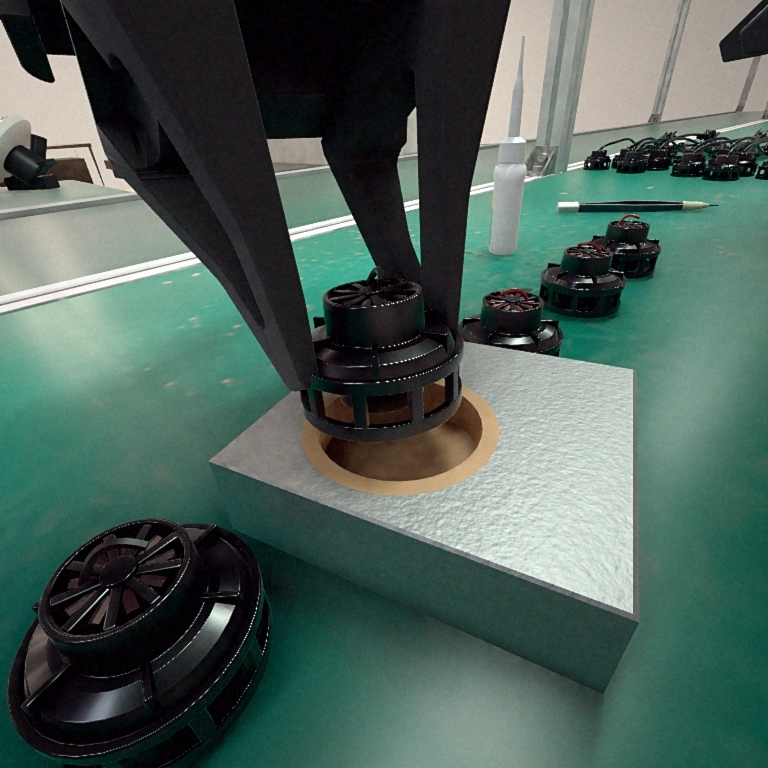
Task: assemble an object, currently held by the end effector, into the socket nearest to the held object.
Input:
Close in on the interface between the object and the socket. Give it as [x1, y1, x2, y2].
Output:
[230, 240, 610, 620]
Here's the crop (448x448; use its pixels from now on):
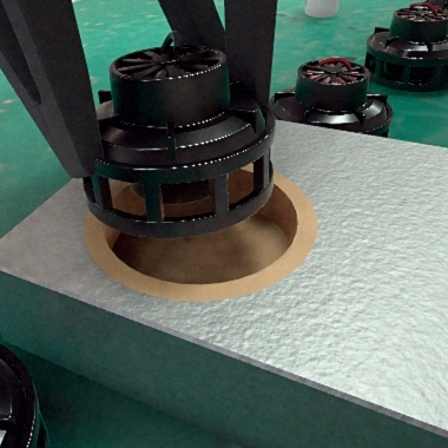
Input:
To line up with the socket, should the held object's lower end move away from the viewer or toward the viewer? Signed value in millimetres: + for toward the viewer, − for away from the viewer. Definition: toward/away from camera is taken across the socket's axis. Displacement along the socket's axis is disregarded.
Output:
4.8
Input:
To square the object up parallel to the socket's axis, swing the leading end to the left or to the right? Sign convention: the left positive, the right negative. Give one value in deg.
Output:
2
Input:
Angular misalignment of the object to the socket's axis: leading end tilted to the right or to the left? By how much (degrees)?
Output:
2° right
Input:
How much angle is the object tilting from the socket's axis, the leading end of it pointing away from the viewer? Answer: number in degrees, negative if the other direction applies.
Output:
-4
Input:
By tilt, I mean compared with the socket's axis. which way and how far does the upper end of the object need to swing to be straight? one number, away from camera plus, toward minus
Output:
-4°
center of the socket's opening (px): x=199, y=214
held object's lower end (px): x=178, y=183
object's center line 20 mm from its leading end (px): x=170, y=91
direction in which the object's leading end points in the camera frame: [0.08, 0.88, 0.47]
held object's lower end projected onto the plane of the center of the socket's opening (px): x=180, y=201
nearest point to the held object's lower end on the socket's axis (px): x=198, y=195
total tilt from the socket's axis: 4°
